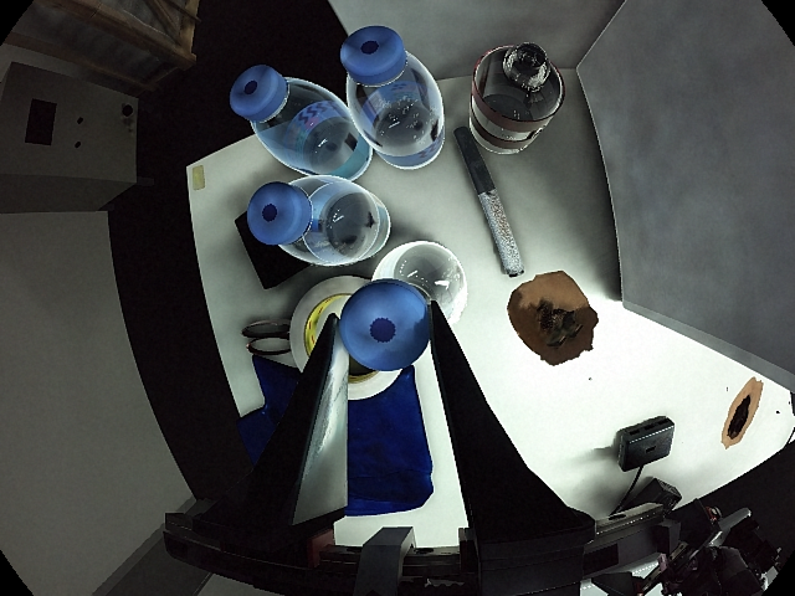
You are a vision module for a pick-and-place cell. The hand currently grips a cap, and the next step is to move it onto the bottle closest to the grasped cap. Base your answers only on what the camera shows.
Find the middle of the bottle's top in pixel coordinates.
(407, 308)
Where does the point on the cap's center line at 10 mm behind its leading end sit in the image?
(384, 328)
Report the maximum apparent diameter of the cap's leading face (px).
85
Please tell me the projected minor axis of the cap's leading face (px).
81
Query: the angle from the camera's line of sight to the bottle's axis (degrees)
14
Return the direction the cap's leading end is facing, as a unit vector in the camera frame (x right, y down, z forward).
[0.10, -0.20, 0.97]
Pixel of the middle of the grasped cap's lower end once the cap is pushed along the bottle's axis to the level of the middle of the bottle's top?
(403, 301)
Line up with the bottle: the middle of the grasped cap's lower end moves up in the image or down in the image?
Down
